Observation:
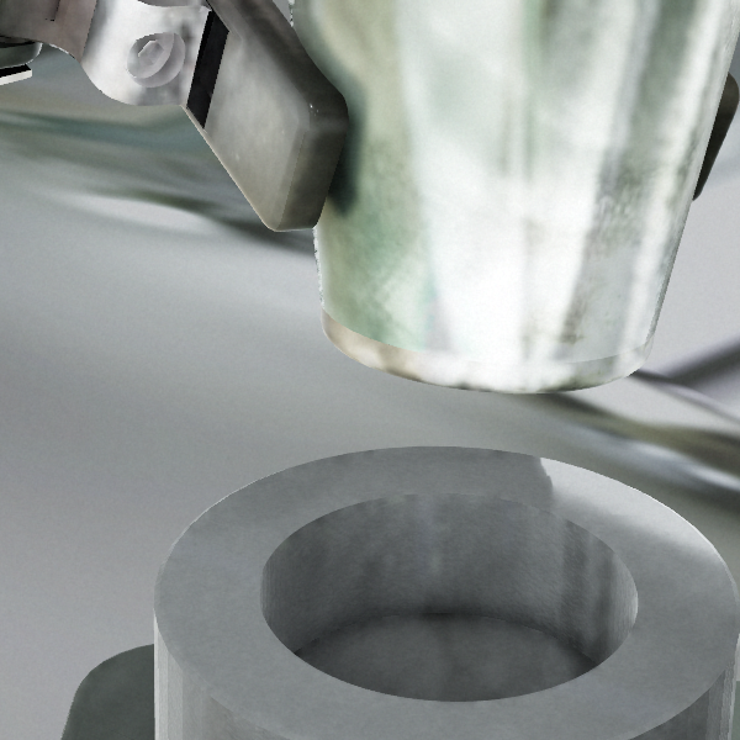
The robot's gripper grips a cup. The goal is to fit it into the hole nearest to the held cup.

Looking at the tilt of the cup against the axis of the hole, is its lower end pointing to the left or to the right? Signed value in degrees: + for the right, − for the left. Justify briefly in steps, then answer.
Lower end at (485, 343)
30 mm back along its center line: (503, 138)
If it were straight, that would be at (493, 152)
The difference has a component of 9.4 px to the right
At about 7.23 px/mm, that's 9.4 / 7.23 = 1.3 mm
Its tail end leans asin(1.3 / 30) = 2° that way, so its lower end points to the left
=> -2
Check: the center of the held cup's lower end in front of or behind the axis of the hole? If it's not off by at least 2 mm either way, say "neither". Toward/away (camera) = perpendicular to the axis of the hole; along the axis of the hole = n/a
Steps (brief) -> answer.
Lower end at (485, 343), hole at (448, 592)
Gap along the axis ≈ 33.3 mm
Pushed straight in, it lands at (476, 542)
Its miss has a component of 51.3 px away from the viewer
Scale that way ≈ 3.72 px/mm
Offset = 51.3 / 3.72 = 13.8 mm
=> Behind
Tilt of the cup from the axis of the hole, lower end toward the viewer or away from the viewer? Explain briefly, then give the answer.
If it were straight, the cup would be seen about 61° from end-on
It's seen about 72° from end-on
Its tail end leans 72 - 61 = 11° away from the viewer, so its lower end points toward the viewer
=> Toward
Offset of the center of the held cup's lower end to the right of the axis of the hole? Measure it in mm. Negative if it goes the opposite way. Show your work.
Lower end at (485, 343), hole at (448, 592)
Gap along the axis ≈ 33.3 mm
Pushed straight in, it lands at (476, 542)
Its miss has a component of 25.8 px to the right
Scale that way ≈ 6.91 px/mm
Offset = 25.8 / 6.91 = 3.7 mm
=> 3.7
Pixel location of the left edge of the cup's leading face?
(320, 329)
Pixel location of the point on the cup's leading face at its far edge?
(485, 294)
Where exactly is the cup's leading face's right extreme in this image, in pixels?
(650, 357)
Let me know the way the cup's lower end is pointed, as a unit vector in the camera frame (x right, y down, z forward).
[-0.09, 0.94, 0.32]
